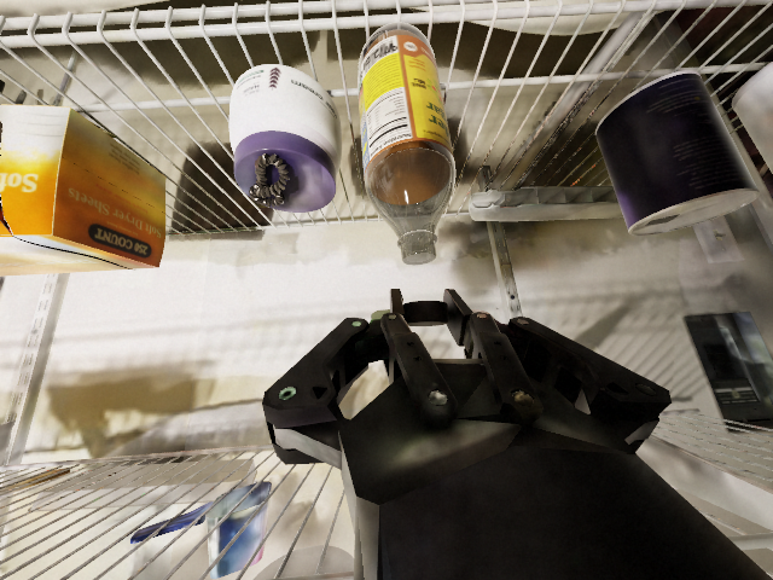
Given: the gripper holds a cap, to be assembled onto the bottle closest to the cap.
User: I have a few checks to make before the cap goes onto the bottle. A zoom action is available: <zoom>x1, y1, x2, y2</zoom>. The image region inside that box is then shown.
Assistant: <zoom>370, 210, 500, 340</zoom>
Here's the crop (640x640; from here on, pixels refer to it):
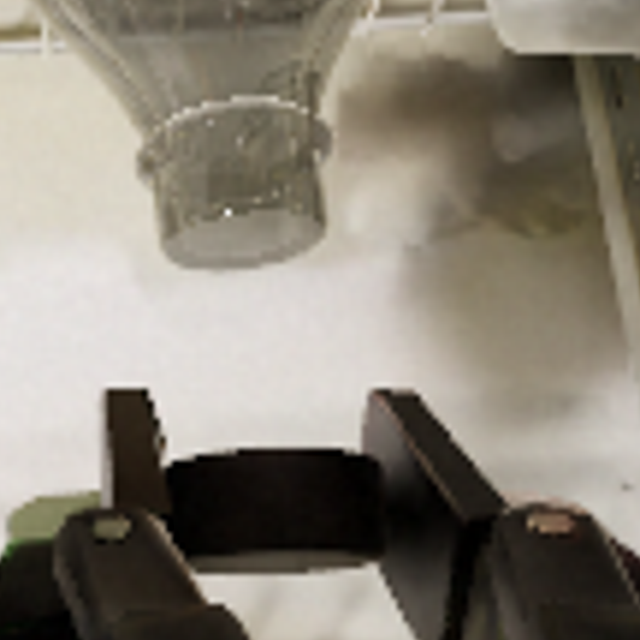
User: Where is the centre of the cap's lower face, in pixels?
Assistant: (268, 469)
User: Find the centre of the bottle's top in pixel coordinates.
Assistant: (243, 244)
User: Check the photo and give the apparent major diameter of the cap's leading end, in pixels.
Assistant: 226 px
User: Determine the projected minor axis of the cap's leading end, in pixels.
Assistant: 42 px
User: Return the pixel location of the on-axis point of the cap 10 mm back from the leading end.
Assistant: (271, 543)
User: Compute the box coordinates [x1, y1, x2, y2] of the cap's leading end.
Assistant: [156, 445, 381, 488]
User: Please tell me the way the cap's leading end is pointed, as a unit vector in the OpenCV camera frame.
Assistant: [-0.01, -0.97, 0.25]
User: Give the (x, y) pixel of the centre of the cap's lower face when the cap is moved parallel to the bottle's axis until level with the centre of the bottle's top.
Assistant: (242, 237)
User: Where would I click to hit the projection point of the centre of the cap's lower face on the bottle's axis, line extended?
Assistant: (267, 472)
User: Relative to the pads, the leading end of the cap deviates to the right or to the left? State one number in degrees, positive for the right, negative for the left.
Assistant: 0
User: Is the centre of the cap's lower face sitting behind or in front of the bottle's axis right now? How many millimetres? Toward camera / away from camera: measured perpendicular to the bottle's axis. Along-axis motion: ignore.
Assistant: Can't tell exactly from this view: somewhere between 9.0 mm in front and 2.0 mm behind. I'd look again from closer, or from another side.
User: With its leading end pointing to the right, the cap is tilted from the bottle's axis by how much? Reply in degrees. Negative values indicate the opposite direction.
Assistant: 3
